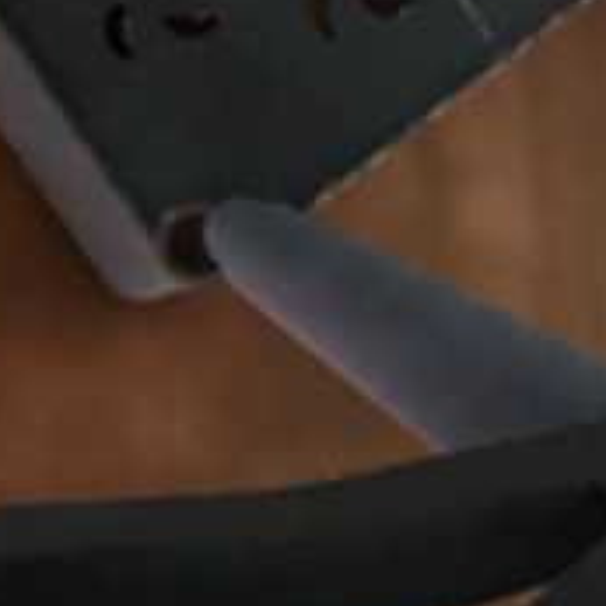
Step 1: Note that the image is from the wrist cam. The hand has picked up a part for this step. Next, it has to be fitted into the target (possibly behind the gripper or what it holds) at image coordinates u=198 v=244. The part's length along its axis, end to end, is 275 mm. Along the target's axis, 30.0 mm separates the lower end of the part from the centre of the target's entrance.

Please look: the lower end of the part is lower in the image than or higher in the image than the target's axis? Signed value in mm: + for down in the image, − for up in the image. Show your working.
Leading end at [238, 232], target at [198, 244]
Gap along the axis ≈ 30.0 mm
Pushed straight in, it lands at [198, 243]
Its miss has a component of 1.0 px up in the image
Scale that way ≈ 5.05 px/mm
Offset = 1.0 / 5.05 = 0.2 mm
So: -0.2

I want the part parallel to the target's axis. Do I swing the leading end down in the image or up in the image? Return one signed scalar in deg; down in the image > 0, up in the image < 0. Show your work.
Leading end at [238, 232]
50 mm back along its center line: [331, 291]
If it were straight, that would be at [333, 207]
The difference has a component of 83.4 px down in the image
At about 7.25 px/mm, that's 83.4 / 7.25 = 11.5 mm
Its tail end leans asin(11.5 / 50) = 13° that way, so its leading end points up in the image
So: +13

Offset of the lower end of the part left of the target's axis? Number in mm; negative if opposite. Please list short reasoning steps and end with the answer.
Leading end at [238, 232], target at [198, 244]
Gap along the axis ≈ 30.0 mm
Pushed straight in, it lands at [198, 243]
Its miss has a component of 0.3 px right
Scale that way ≈ 4.89 px/mm
Offset = 0.3 / 4.89 = 0.1 mm
So: -0.1

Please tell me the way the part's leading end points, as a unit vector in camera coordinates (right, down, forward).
[-0.29, -0.05, 0.95]
